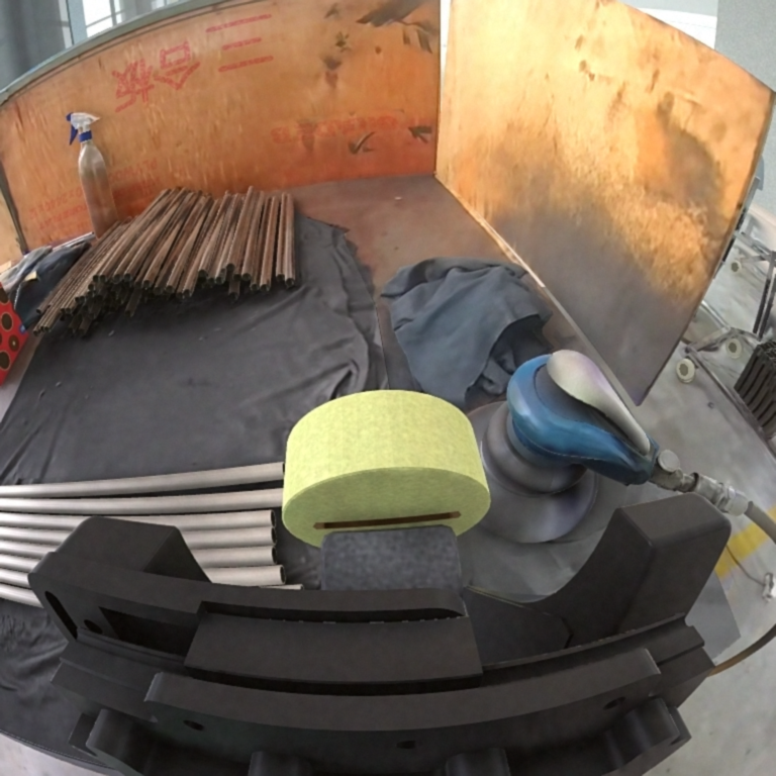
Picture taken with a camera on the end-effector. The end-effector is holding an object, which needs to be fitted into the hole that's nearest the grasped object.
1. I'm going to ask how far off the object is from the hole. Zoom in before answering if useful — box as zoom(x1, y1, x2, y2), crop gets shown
zoom(240, 400, 490, 650)
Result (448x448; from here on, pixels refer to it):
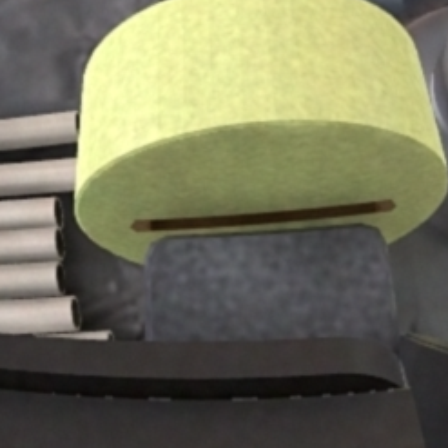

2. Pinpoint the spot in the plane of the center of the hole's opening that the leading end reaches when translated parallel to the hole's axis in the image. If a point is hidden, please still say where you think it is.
(262, 209)

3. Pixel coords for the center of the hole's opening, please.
(263, 218)

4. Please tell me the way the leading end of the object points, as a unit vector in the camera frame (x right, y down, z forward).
[-0.07, -0.79, 0.61]

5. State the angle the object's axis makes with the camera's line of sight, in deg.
73 deg

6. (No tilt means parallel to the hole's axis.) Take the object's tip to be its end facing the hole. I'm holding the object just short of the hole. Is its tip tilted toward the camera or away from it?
Toward the camera.

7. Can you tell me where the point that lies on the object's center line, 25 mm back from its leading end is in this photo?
(272, 328)

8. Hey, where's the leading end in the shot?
(264, 230)

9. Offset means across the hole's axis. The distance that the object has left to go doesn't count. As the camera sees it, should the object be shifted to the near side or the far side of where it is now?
the far side

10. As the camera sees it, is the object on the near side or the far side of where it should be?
the near side

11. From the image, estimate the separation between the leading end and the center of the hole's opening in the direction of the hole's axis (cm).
0.6 cm

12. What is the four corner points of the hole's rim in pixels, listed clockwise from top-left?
(143, 220), (383, 201), (380, 211), (148, 230)
